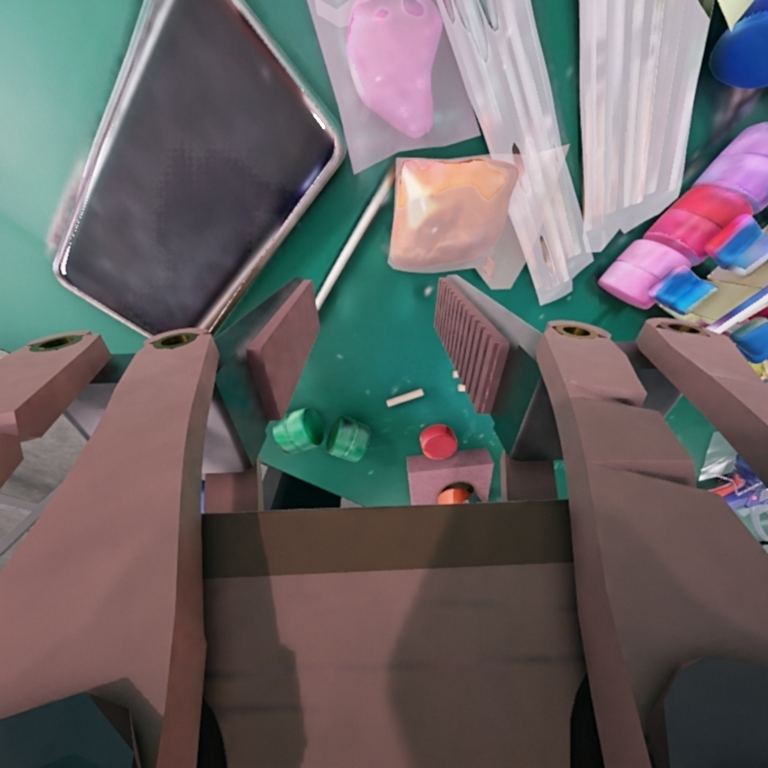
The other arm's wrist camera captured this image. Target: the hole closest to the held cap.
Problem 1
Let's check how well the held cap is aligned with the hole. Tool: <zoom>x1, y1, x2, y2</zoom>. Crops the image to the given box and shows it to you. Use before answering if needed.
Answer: <zoom>410, 420, 510, 520</zoom>
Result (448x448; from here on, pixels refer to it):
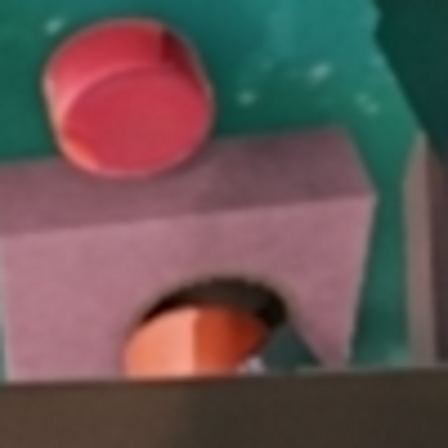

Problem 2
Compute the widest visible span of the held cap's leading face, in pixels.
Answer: 145 px

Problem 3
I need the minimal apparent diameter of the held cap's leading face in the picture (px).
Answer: 75 px

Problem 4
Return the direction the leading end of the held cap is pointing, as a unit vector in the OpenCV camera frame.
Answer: [-0.02, -0.61, 0.79]

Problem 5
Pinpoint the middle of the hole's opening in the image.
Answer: (213, 325)

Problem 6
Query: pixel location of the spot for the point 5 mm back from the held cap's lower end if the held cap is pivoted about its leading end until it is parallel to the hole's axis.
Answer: (203, 366)

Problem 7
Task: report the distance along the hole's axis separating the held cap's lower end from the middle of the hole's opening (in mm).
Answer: 2.9 mm

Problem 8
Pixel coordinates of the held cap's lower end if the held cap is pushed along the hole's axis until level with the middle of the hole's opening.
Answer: (194, 333)

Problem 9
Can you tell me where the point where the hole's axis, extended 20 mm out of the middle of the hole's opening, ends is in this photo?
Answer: (238, 410)

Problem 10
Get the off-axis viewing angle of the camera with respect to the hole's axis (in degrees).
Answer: 59°

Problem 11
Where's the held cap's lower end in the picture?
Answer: (197, 345)

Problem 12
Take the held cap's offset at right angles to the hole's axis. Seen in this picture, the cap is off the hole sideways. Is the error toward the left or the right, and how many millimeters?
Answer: Toward the left, 4.6 mm

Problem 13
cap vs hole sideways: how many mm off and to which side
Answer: 4.6 mm, left

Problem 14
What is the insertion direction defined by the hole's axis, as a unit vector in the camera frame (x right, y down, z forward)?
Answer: [-0.04, -0.57, 0.82]
